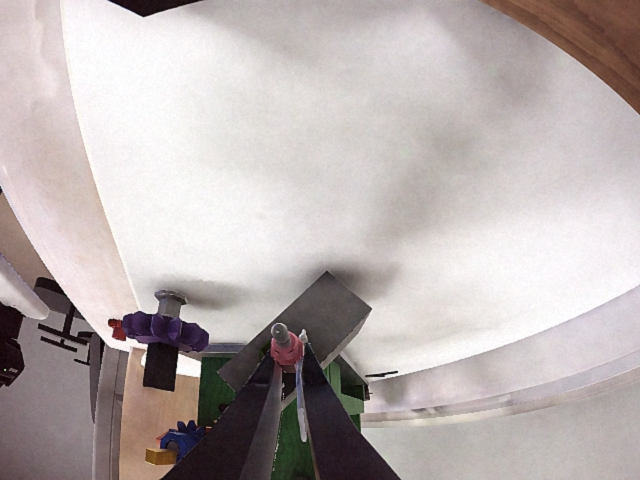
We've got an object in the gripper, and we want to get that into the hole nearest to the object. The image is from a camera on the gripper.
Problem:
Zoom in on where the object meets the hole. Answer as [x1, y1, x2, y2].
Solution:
[240, 290, 360, 410]
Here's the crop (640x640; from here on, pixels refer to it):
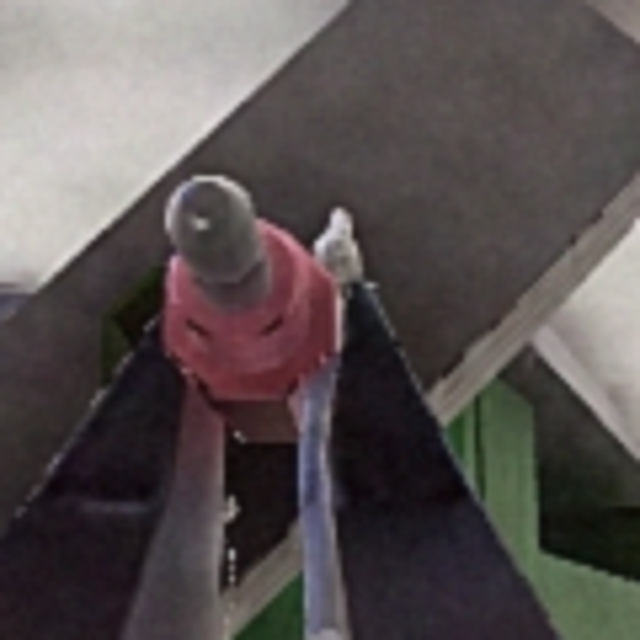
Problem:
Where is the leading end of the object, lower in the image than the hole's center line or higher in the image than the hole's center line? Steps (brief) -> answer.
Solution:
Leading end at (274, 372), hole at (187, 350)
Gap along the axis ≈ 9.3 mm
Pushed straight in, it lands at (281, 393)
Its miss has a component of 39.4 px toward the bottom of the picture
Scale that way ≈ 13.04 px/mm
Offset = 39.4 / 13.04 = 3.0 mm
Answer: Lower
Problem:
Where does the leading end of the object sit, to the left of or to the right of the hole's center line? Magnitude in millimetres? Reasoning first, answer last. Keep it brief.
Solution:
Leading end at (274, 372), hole at (187, 350)
Gap along the axis ≈ 9.3 mm
Pushed straight in, it lands at (281, 393)
Its miss has a component of 94.7 px to the right
Scale that way ≈ 13.5 px/mm
Offset = 94.7 / 13.5 = 7.0 mm
Answer: Right, 7.0 mm
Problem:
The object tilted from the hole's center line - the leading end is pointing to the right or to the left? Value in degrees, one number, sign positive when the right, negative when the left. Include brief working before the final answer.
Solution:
Leading end at (274, 372)
30 mm back along its center line: (231, 271)
If it were straight, that would be at (243, 274)
The difference has a component of 11.7 px to the left
At about 19.47 px/mm, that's 11.7 / 19.47 = 0.6 mm
Its rear end leans asin(0.6 / 30) = 1° that way, so its leading end points to the right
Answer: 1
